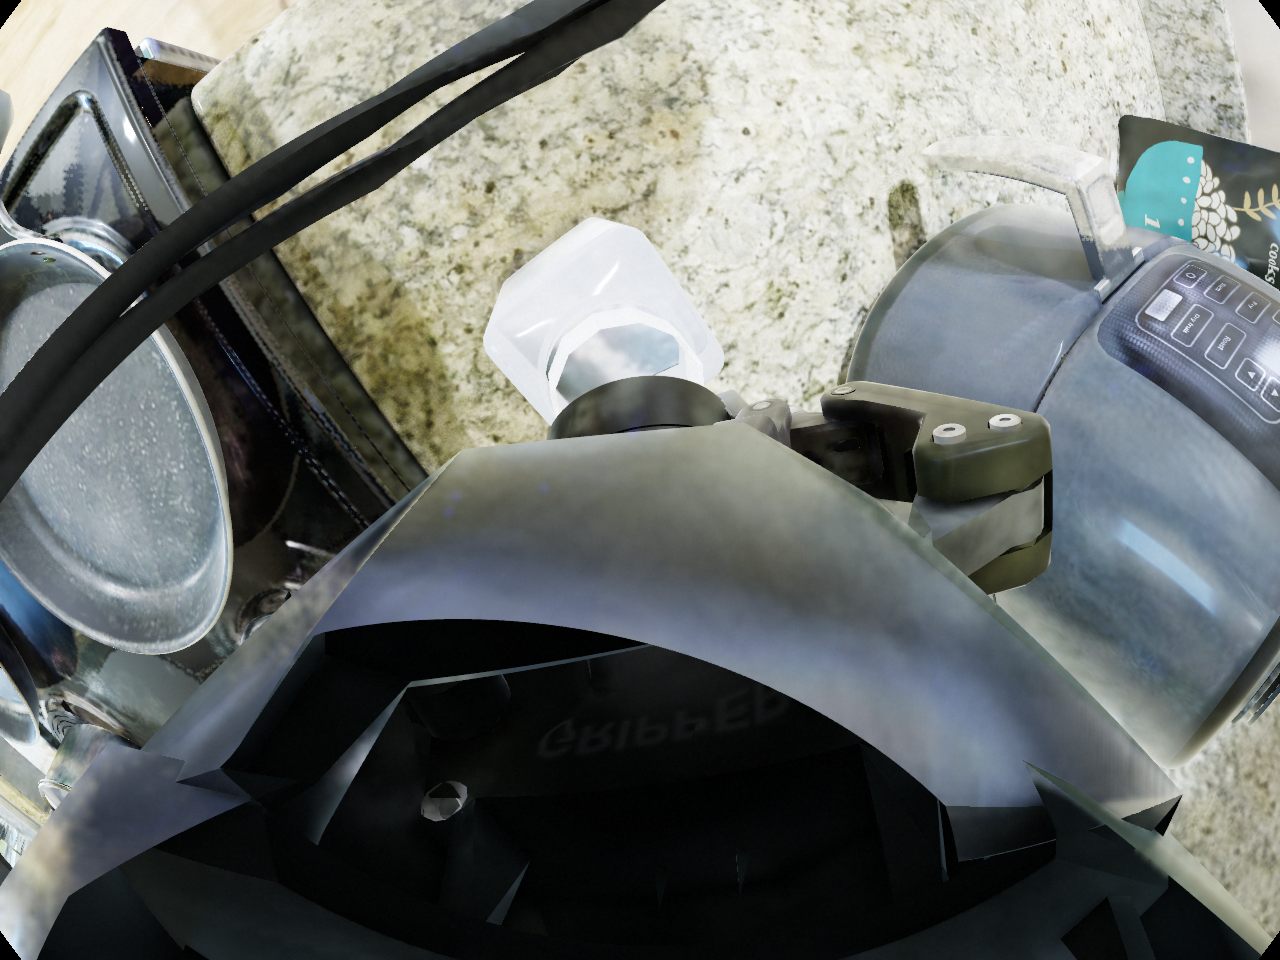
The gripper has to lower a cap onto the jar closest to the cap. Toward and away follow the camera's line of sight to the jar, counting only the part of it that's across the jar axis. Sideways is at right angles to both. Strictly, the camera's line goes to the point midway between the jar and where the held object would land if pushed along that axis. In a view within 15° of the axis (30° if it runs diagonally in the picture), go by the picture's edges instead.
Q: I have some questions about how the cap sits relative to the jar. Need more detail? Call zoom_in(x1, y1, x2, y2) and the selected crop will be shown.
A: zoom_in(450, 220, 820, 590)
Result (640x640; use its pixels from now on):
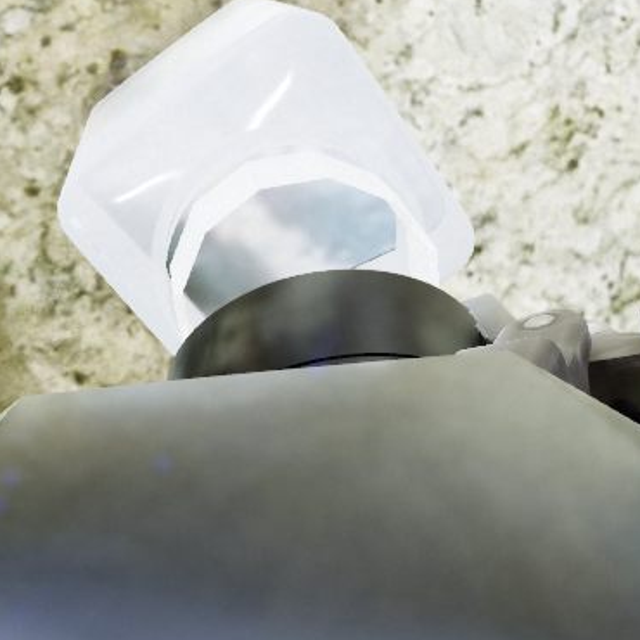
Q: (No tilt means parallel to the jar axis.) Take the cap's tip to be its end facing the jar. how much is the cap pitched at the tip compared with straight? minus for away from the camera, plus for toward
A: +23°
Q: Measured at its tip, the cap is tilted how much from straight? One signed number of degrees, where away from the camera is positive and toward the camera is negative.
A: -23°
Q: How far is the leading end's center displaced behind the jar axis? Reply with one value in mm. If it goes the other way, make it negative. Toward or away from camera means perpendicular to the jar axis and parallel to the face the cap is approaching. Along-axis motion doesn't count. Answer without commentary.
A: 9.1
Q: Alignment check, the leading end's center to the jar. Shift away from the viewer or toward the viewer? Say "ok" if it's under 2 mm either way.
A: toward
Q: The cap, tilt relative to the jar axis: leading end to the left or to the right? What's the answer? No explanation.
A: right
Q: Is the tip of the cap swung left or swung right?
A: It's swung right.
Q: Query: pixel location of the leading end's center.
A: (328, 383)
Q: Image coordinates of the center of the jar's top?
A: (310, 302)
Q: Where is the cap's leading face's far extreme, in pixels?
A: (376, 461)
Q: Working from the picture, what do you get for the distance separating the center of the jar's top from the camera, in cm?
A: 16.0 cm
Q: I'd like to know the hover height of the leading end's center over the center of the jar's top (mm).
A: 12.4 mm
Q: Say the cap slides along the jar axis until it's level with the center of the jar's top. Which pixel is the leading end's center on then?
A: (315, 353)
